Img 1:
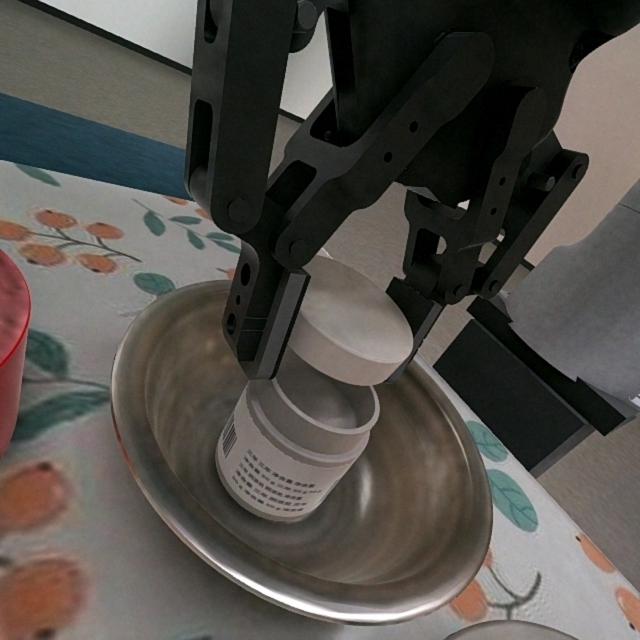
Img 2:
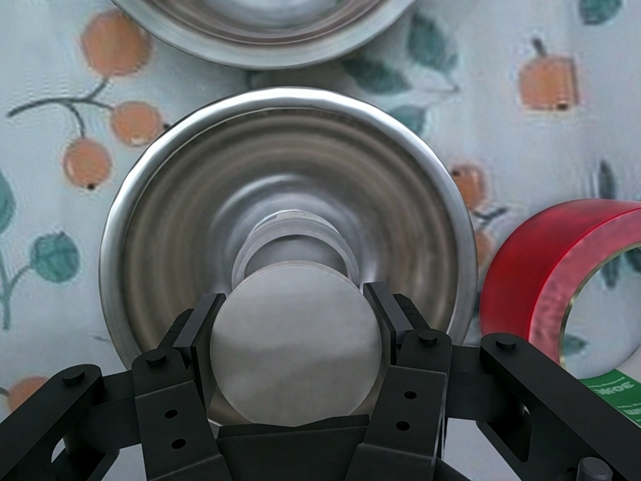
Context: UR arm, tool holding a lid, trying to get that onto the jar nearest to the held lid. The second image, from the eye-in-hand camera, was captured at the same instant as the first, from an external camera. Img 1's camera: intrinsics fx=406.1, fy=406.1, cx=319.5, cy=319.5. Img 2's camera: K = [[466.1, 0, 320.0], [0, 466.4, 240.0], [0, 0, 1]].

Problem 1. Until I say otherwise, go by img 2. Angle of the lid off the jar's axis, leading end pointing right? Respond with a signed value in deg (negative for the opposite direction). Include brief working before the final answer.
Leading end at [296, 339]
10 mm back along its center line: [296, 348]
If it were straight, that would be at [297, 350]
The difference has a component of 0.8 px left
At about 3.35 px/mm, that's 0.8 / 3.35 = 0.2 mm
Its rear end leans asin(0.2 / 10) = 1° that way, so its leading end points right
Answer: 1
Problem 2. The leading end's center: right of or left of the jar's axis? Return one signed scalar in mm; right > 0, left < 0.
-0.9
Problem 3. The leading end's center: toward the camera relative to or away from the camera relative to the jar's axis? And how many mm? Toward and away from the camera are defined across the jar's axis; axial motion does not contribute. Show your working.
Img 2: leading end at [296, 339], jar at [296, 290]
Img 1: leading end at [333, 327], jar at [326, 382]
Let g be the gap along the axis, d the offset away from img 2's camera, and s the offset to the right in img 2
s ≈ -0.9 mm
In img 2 it looks 15.6 mm out along the axis: 0.25 g + 0.97 d + 0.01 s = 15.6
In img 1 it looks 17.3 mm out along the axis: 0.81 g + 0.39 d - 0.43 s = 17.3
Solving: g = 15.0 mm, d = 12.2 mm
Answer: 12.2 mm away
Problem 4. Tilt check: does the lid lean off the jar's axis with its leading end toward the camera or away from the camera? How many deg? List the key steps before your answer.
Leading end at [296, 339]
10 mm back along its center line: [296, 348]
If it were straight, that would be at [297, 350]
The difference has a component of 3.0 px toward the camera
At about 3.19 px/mm, that's 3.0 / 3.19 = 0.9 mm
Its rear end leans asin(0.9 / 10) = 5° that way, so its leading end points away from the camera
Answer: 5° away
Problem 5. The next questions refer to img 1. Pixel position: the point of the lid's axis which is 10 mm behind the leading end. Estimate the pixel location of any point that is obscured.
[348, 307]
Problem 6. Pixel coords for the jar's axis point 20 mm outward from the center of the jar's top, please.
[354, 340]
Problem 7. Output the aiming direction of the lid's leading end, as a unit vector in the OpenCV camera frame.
[-0.50, 0.69, 0.52]
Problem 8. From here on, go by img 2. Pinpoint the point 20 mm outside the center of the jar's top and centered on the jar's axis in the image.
[297, 306]
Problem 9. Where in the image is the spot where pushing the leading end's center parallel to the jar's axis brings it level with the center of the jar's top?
[296, 324]
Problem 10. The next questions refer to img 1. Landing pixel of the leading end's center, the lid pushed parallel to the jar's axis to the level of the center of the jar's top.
[314, 357]
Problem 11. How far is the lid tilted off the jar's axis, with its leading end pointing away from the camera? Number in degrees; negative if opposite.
3
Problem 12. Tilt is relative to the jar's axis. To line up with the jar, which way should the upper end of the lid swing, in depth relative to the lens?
Away from the lens
